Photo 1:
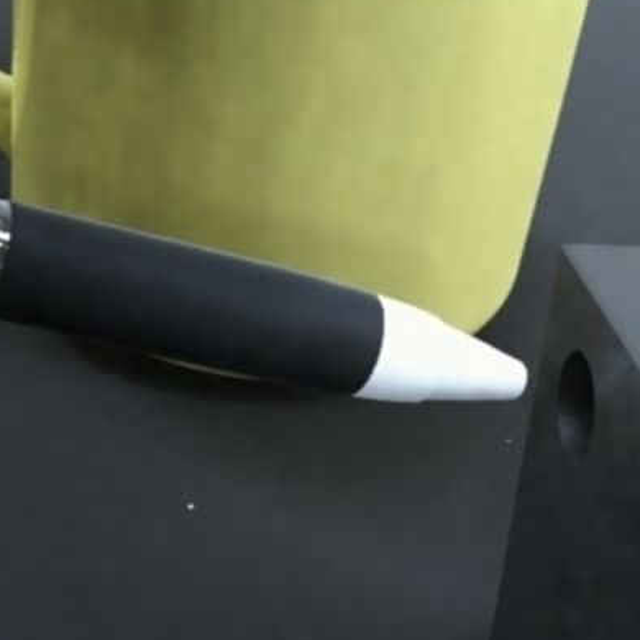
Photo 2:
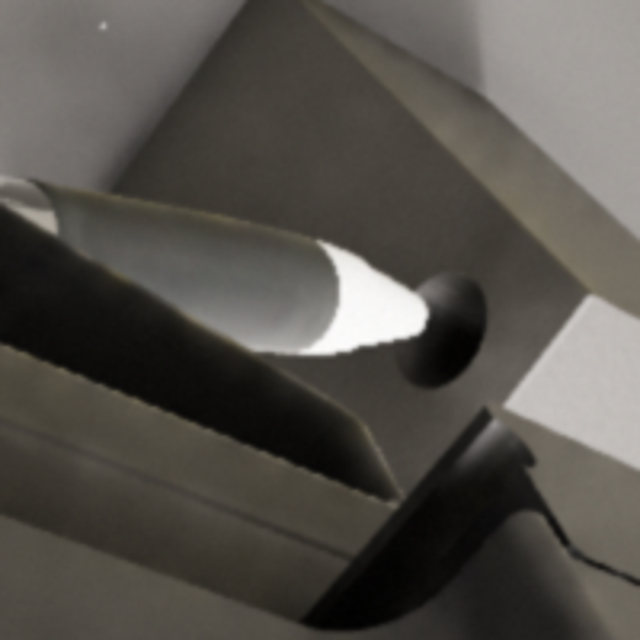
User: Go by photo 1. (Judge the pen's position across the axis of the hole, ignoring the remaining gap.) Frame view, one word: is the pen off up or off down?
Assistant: up
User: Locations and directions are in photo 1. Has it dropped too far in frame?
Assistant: No
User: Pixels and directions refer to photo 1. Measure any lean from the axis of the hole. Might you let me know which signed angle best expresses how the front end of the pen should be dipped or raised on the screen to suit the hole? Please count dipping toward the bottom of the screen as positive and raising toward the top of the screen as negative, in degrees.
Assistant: -11.4°
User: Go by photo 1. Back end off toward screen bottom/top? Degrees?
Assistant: Toward screen top, 11.4°
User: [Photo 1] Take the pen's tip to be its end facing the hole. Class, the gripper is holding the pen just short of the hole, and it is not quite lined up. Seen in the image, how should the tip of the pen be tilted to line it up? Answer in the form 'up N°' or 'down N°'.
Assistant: up 11.4°
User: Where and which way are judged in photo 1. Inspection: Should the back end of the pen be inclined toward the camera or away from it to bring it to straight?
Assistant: The back end should be inclined 12.8° away from the camera.
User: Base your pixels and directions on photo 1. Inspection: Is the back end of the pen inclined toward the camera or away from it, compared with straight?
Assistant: The back end is inclined 12.8° toward the camera.
